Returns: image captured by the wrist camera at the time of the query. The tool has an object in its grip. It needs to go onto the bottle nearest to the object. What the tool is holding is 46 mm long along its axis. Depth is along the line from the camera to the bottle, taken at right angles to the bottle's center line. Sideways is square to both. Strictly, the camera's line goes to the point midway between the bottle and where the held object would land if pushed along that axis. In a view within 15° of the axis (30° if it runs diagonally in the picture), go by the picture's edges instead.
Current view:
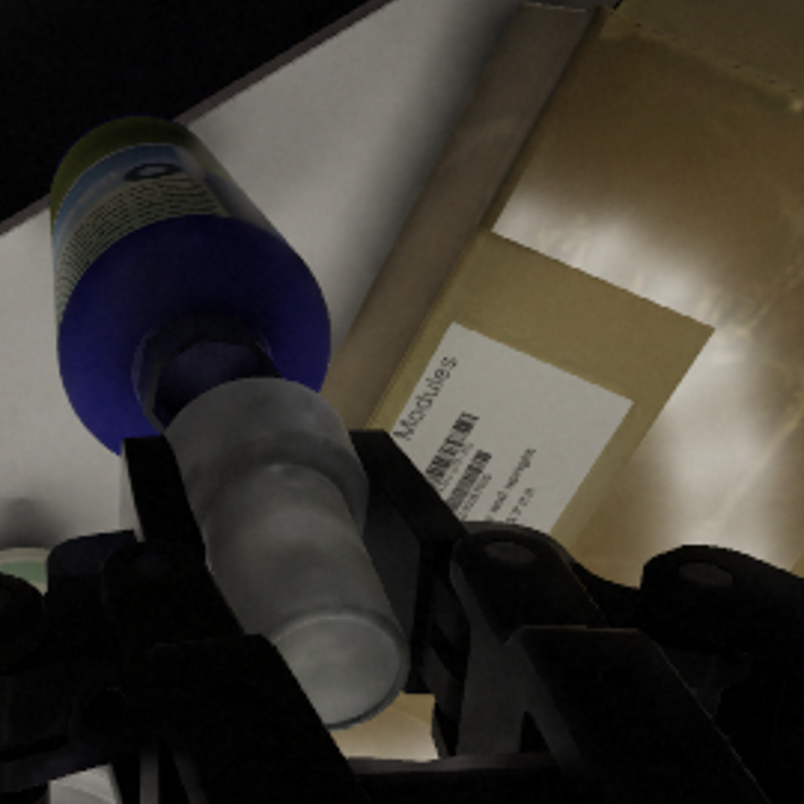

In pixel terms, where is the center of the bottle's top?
(213, 397)
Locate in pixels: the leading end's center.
(251, 461)
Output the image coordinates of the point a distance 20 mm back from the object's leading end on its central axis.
(280, 540)
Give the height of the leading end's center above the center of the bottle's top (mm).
21
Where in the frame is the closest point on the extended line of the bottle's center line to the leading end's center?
(235, 450)
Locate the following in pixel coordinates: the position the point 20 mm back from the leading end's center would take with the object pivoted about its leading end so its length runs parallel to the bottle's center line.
(279, 525)
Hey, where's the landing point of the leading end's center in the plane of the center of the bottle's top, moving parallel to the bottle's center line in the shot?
(228, 407)
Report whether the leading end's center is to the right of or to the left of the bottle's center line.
Right
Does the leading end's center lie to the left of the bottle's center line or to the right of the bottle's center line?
Right
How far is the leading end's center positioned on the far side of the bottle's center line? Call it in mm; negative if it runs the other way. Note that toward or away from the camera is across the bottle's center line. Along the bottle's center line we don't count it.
3
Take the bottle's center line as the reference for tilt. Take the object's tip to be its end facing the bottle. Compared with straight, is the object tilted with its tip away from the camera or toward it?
It's tilted with its tip toward the camera.
